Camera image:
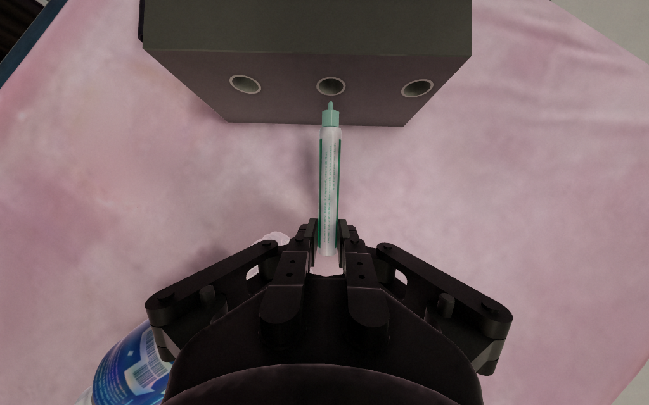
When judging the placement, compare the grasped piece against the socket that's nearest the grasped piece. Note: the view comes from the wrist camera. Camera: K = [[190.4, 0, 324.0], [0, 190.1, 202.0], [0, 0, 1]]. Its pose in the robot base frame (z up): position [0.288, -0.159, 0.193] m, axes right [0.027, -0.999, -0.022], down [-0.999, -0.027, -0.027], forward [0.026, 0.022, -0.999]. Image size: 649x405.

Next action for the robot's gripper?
Tilt the grasped piece's rear end 13° closer to the camera, pivoting on its leading end. Move the grasped piece 6 mm closer to the camera. Then guide it straight in.
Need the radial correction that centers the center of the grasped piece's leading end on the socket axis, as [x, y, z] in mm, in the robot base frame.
[0.0, 0.2, 5.7]
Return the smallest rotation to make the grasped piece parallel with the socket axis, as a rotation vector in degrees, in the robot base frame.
[0, 13, 0]
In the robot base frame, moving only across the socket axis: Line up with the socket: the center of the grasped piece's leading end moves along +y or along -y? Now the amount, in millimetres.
0 mm
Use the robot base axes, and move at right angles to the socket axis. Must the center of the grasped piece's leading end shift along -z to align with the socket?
No
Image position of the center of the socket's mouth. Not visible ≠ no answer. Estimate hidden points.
[330, 86]
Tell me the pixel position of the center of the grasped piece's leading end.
[330, 101]
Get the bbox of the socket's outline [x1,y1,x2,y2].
[318, 78, 343, 94]
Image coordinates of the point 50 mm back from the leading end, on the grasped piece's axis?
[329, 171]
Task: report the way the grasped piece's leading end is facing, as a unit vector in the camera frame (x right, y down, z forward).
[0.02, -0.98, -0.19]
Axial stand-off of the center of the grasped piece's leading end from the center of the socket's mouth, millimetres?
7 mm
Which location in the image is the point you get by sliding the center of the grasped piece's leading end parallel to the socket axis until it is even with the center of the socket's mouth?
[331, 91]
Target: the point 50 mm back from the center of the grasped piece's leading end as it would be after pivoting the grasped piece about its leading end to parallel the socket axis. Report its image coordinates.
[329, 170]
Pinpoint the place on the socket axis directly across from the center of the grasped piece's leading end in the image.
[330, 96]
